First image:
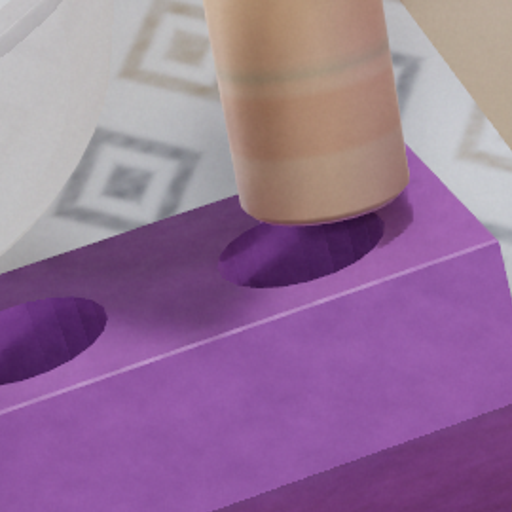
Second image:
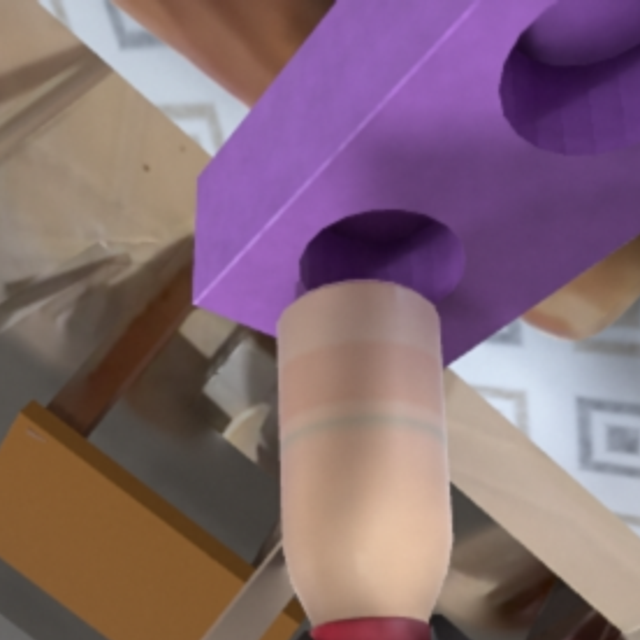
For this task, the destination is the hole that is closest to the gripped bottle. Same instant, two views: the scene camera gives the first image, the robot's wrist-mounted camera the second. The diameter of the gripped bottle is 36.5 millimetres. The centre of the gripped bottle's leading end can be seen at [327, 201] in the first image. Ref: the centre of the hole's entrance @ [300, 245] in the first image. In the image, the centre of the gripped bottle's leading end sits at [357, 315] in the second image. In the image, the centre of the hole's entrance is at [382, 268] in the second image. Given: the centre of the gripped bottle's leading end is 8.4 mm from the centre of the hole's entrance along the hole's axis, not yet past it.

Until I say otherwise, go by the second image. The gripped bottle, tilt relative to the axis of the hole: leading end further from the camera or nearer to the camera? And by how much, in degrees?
Nearer, 8.4 degrees
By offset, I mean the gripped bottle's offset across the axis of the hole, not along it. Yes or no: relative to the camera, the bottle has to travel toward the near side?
Yes
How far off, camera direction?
5.4 mm too far from the camera.
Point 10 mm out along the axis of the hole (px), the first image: [289, 204]
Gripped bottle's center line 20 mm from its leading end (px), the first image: [311, 112]
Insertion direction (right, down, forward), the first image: [0.24, 0.86, 0.46]
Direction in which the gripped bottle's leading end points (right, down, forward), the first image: [0.16, 0.92, 0.35]
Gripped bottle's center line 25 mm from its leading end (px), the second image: [361, 419]
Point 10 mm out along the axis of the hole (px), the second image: [383, 305]
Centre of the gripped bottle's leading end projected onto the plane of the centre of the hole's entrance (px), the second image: [356, 285]
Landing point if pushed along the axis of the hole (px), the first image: [336, 235]
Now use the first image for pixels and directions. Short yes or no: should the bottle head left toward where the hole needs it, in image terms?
Yes
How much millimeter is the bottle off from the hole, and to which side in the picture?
8.1 mm to the right
